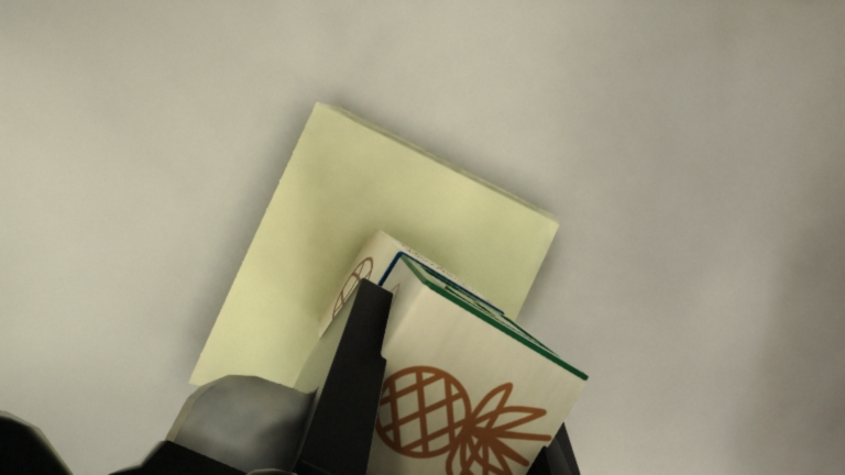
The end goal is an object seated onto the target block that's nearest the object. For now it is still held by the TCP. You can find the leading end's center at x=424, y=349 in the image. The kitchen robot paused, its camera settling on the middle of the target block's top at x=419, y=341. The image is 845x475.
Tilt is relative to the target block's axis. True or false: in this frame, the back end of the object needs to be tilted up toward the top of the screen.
False
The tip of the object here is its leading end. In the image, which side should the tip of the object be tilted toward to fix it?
Left
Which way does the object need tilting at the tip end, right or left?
Left
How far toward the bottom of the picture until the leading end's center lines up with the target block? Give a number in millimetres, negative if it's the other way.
-0.5
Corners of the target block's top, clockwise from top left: x=400, y=249, x=507, y=312, x=437, y=424, x=323, y=373
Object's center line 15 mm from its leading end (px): x=438, y=378
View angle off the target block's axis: 29°
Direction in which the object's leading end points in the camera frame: [-0.16, -0.09, 0.98]
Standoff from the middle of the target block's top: 3.0 mm
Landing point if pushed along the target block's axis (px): x=420, y=343
